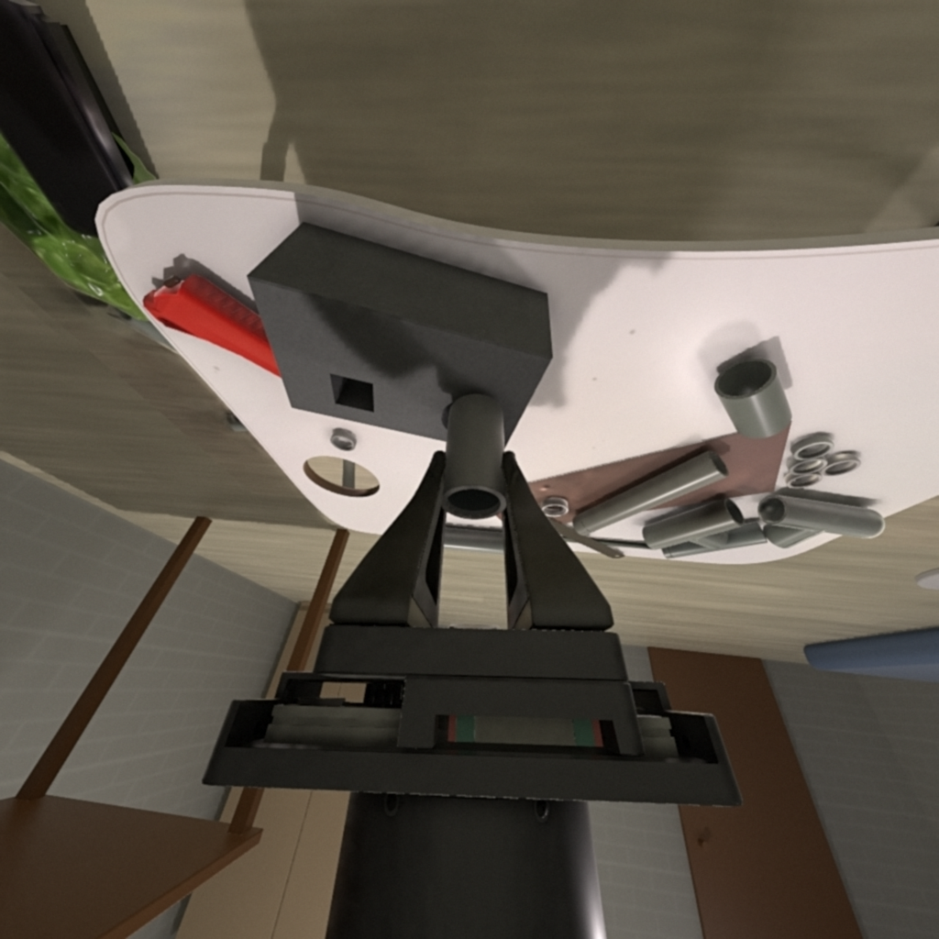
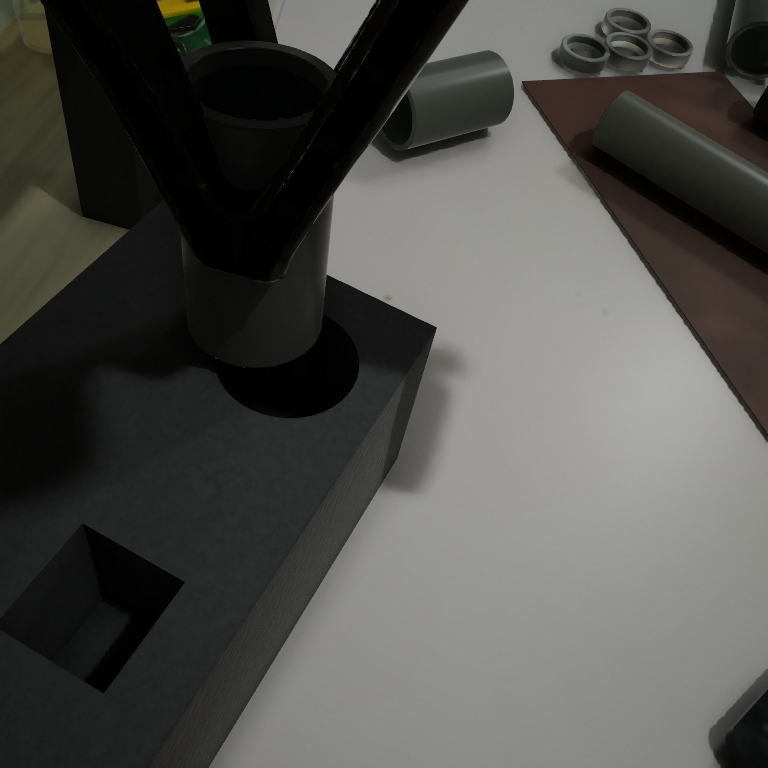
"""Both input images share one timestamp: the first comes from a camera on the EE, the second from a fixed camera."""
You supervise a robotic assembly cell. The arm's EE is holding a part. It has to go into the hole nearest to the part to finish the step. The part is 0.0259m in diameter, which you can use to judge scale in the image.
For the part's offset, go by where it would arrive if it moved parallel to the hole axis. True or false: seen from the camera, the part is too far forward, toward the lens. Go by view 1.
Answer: True

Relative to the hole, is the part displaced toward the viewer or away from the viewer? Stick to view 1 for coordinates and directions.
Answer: Toward the viewer

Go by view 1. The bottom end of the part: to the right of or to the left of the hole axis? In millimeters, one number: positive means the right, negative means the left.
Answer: 4

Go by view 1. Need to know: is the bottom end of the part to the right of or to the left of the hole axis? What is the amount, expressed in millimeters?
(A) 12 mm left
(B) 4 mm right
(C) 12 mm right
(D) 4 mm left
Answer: B

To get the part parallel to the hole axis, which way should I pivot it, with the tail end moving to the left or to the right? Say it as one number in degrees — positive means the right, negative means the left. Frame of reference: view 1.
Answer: -3

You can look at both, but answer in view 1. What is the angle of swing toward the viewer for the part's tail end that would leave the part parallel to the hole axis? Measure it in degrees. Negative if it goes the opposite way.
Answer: -3
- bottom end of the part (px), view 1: (476, 414)
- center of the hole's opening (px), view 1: (468, 420)
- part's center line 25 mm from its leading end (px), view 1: (474, 454)
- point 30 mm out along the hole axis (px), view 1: (461, 468)
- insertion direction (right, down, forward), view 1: [0.10, -0.82, 0.57]
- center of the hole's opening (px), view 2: (287, 358)
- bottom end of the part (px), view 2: (255, 320)
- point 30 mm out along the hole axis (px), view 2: (297, 246)
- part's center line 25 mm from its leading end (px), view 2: (256, 216)
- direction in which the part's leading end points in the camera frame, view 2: [-0.12, 0.66, 0.74]
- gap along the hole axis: 4 mm
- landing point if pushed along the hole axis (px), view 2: (255, 331)
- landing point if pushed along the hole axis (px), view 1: (476, 409)
